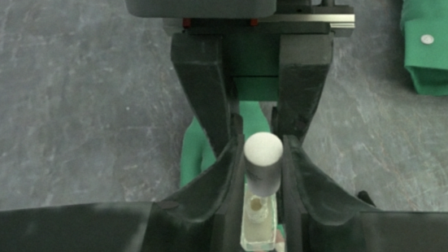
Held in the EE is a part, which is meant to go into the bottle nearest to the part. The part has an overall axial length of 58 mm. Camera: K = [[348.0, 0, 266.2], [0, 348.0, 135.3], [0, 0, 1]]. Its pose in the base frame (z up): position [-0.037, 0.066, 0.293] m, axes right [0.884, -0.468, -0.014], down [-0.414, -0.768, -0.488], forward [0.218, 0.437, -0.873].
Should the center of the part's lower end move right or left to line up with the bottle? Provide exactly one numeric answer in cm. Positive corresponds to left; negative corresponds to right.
0.41
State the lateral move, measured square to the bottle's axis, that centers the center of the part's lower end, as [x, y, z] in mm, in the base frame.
[-3.7, 2.0, 0.0]
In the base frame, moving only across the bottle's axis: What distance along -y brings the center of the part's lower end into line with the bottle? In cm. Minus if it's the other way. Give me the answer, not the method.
-0.20
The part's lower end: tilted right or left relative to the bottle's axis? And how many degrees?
1° left
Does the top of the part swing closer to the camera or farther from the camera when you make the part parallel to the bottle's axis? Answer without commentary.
closer
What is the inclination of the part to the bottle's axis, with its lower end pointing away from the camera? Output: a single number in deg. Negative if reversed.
-3
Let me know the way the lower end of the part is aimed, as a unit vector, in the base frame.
[-0.04, -0.04, -1.00]
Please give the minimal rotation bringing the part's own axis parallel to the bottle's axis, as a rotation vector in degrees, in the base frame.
[2, -2, 0]
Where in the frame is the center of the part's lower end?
(263, 203)
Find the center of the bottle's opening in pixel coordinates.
(256, 204)
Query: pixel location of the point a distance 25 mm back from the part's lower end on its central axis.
(263, 183)
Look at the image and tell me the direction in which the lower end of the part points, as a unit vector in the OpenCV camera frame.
[0.00, 0.53, 0.85]
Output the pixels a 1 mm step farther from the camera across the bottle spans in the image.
1.8
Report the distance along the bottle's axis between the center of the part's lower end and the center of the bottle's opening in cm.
0.21 cm
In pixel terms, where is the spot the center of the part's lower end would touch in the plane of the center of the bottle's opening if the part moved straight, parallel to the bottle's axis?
(263, 204)
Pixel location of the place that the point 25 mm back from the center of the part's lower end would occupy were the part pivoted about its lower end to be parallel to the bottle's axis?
(262, 185)
